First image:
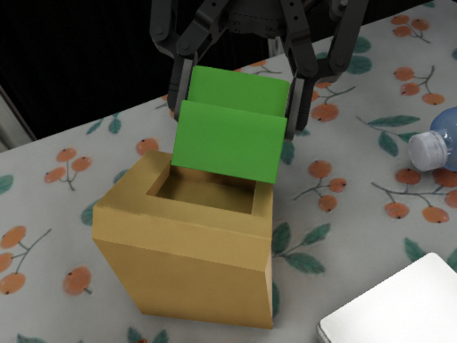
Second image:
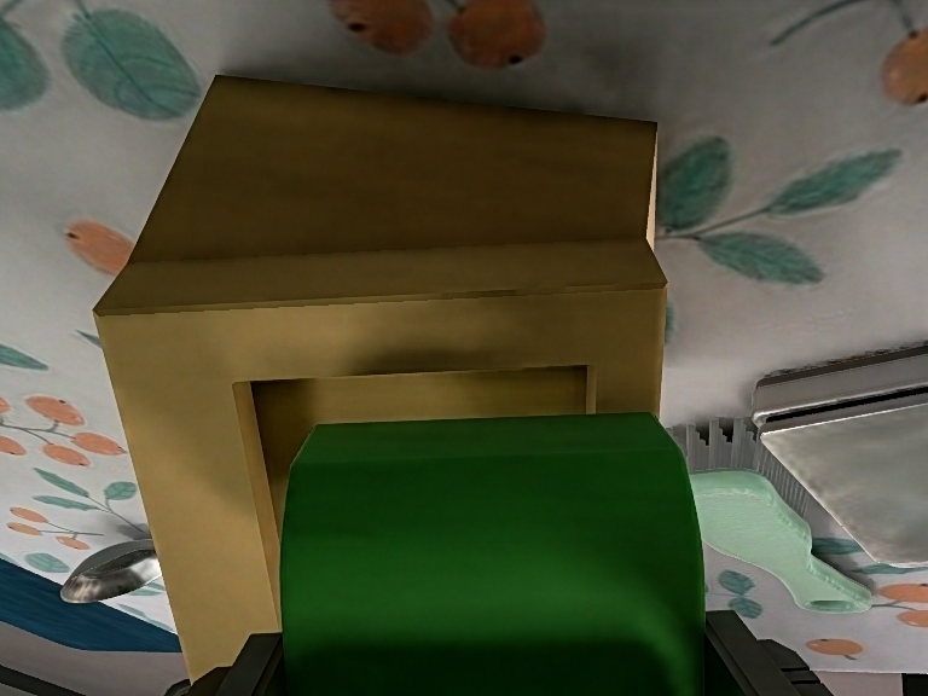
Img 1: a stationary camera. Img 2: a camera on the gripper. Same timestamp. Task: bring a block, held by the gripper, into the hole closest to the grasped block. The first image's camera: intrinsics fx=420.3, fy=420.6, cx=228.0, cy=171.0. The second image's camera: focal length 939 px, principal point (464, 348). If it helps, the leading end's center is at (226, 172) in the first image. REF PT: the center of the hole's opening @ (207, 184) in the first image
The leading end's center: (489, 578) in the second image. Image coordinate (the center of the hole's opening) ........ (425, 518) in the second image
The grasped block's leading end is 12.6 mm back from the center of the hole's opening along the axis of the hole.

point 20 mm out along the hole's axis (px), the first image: (211, 156)
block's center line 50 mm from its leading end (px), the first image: (240, 96)
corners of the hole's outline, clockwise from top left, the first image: (171, 159), (257, 175), (252, 214), (145, 194)
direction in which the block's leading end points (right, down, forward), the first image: [-0.18, 0.98, 0.04]
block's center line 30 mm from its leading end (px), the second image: (493, 659)
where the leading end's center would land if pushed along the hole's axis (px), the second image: (486, 535)
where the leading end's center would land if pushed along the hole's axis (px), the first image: (223, 190)

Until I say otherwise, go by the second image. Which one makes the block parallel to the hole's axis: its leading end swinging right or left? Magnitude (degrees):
left, 1°

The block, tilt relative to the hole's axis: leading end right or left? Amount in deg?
right, 1°

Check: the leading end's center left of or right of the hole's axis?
right

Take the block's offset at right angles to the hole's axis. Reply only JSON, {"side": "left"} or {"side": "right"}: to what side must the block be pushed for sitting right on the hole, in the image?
{"side": "left"}

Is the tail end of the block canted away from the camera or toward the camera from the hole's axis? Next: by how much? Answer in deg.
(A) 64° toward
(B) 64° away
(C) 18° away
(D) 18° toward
D

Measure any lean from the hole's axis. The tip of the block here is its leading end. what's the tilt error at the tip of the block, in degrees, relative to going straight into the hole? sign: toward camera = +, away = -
-18°

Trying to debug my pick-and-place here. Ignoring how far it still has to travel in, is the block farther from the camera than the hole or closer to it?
Farther

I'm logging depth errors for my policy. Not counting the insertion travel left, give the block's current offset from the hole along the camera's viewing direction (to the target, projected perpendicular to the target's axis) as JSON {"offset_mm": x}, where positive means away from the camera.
{"offset_mm": 4}
